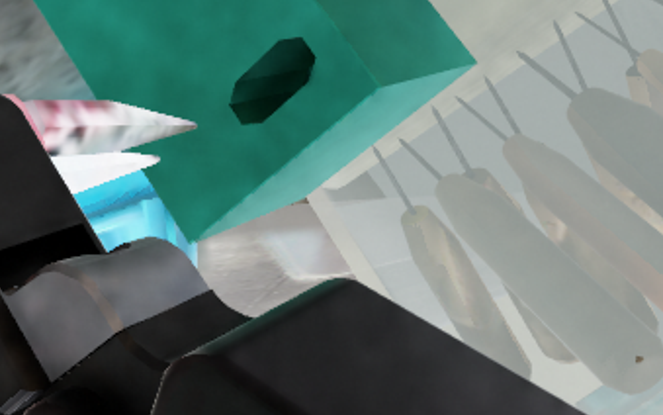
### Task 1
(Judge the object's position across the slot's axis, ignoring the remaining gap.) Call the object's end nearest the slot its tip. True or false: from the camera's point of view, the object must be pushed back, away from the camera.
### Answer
False
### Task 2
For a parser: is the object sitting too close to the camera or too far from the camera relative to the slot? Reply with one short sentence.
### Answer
It is too far from the camera.
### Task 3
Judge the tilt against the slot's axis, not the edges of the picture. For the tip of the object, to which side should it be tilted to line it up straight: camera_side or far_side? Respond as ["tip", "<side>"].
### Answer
["tip", "far_side"]
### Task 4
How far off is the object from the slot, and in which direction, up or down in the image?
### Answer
7.1 mm down
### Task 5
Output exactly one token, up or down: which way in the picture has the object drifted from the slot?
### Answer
down
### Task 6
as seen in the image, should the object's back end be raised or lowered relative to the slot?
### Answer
it should be lowered.
